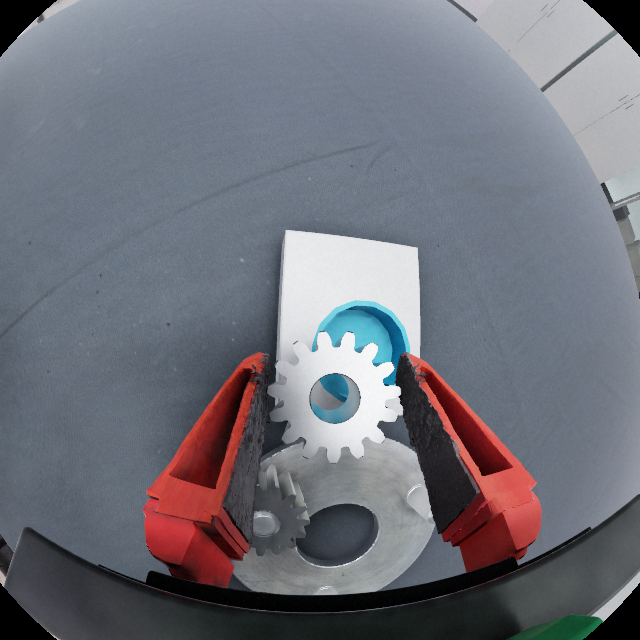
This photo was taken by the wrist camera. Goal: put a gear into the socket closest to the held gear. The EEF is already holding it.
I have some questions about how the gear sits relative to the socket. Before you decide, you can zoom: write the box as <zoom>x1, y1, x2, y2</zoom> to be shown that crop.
<zoom>170, 240, 460, 530</zoom>
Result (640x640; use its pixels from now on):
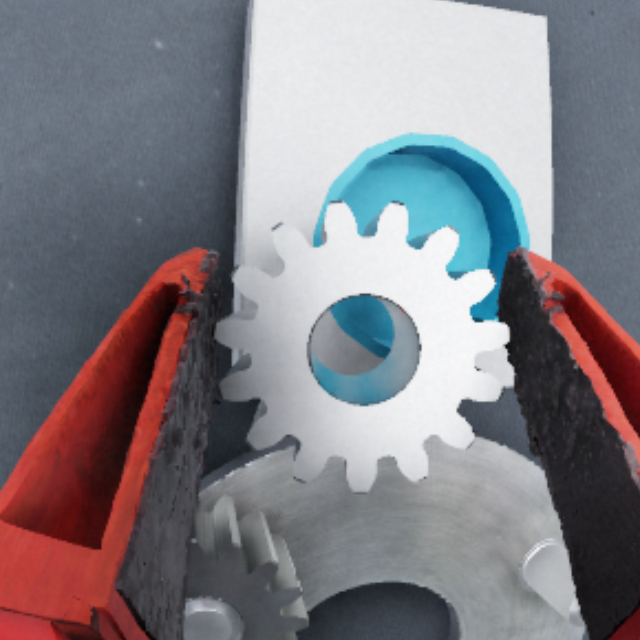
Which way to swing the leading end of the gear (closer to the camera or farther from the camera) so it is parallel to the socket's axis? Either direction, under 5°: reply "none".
Closer
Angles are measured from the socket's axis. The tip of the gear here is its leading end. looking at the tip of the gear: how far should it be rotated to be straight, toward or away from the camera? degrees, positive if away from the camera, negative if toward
-10.8°
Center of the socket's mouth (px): [428, 249]
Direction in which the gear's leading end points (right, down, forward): [-0.04, 0.15, 0.99]
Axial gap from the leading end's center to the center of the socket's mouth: 18.1 mm
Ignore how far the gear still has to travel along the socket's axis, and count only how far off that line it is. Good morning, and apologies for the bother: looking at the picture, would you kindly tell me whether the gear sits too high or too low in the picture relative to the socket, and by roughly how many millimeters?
Too low, by 19.4 mm
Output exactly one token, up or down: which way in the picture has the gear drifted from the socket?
down
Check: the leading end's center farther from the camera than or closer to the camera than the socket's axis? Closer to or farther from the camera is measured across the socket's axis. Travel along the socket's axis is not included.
Closer
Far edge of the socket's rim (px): [518, 271]
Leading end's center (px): [351, 333]
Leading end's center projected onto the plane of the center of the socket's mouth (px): [329, 320]
